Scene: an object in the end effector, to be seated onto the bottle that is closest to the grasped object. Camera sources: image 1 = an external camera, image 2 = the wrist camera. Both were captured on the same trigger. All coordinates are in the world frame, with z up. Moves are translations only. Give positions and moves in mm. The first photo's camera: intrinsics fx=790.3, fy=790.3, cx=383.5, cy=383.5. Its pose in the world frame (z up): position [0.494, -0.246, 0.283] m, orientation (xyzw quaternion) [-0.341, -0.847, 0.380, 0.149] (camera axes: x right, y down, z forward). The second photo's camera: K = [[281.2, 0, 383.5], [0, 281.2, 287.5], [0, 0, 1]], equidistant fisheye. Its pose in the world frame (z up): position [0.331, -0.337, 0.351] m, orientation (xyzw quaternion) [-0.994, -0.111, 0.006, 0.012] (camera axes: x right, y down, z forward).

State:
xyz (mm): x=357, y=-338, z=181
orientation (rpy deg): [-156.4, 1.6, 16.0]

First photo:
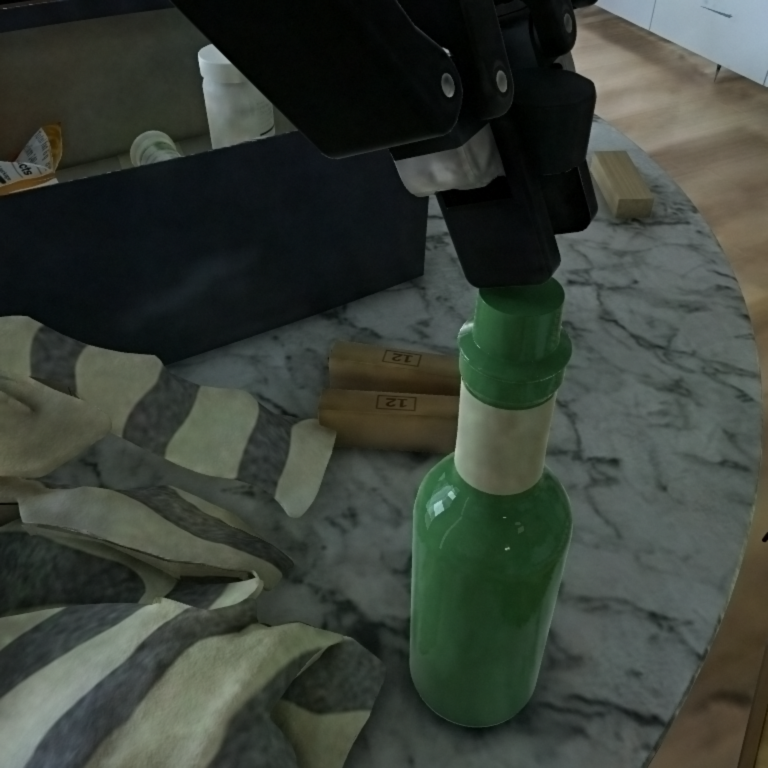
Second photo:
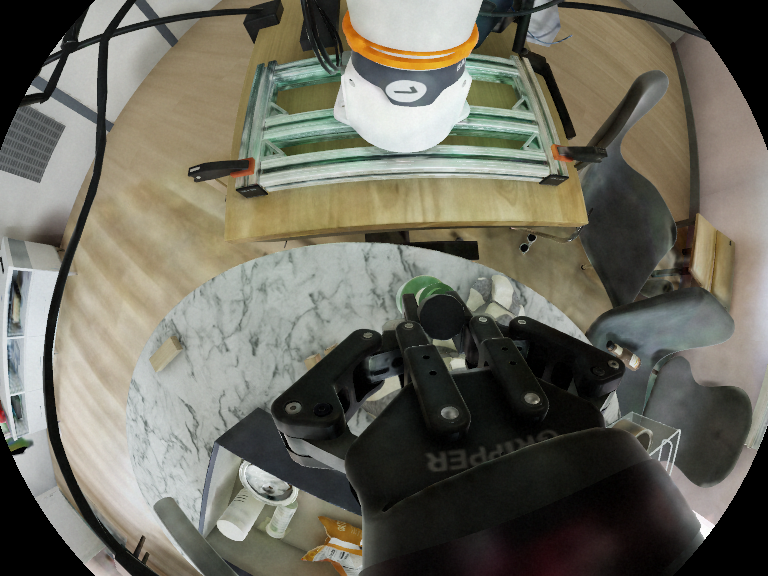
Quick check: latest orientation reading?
[-156.4, 1.6, 16.0]
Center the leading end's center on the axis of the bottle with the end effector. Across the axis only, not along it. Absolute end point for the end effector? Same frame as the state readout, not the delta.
x=365, y=-331, z=181
